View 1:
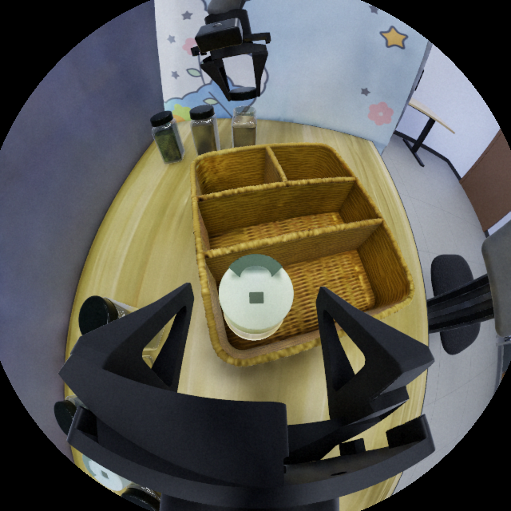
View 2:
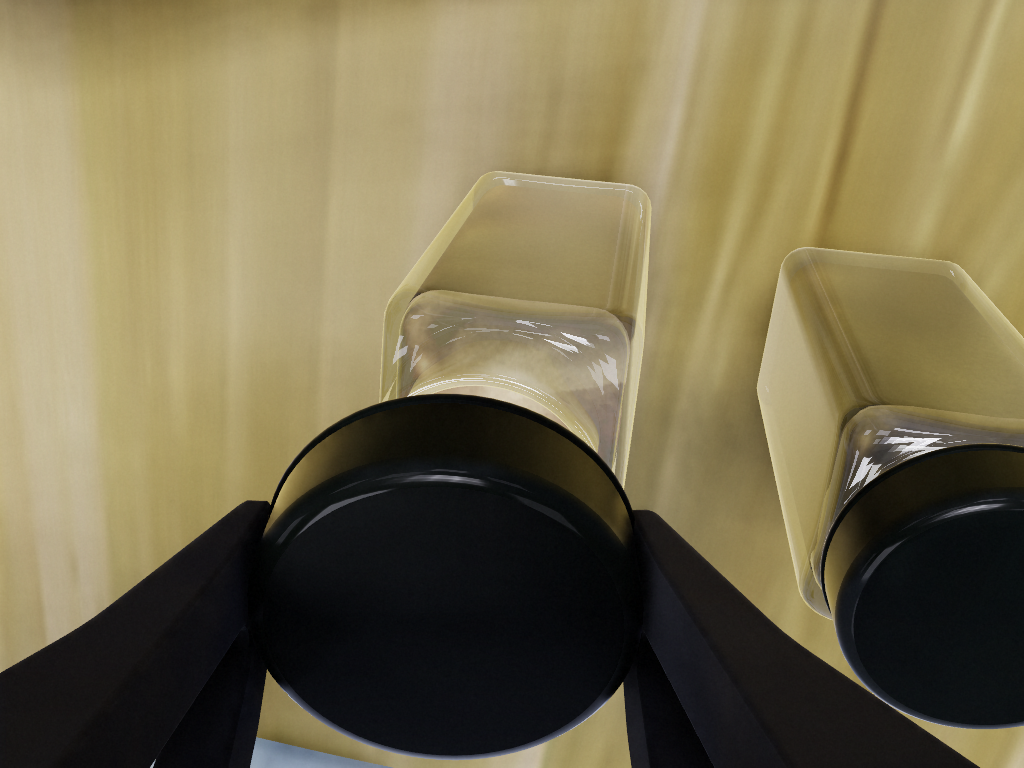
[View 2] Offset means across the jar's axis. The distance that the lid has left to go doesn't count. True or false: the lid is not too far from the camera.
True
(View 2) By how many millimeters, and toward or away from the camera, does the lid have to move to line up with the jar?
6.7 mm away from the camera.
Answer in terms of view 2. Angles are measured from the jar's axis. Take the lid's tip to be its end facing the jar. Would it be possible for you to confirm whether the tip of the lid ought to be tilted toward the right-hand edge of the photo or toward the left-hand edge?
It ought to be tilted toward the right-hand edge.
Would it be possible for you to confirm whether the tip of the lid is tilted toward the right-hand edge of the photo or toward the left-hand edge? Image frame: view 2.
It is tilted toward the left-hand edge.
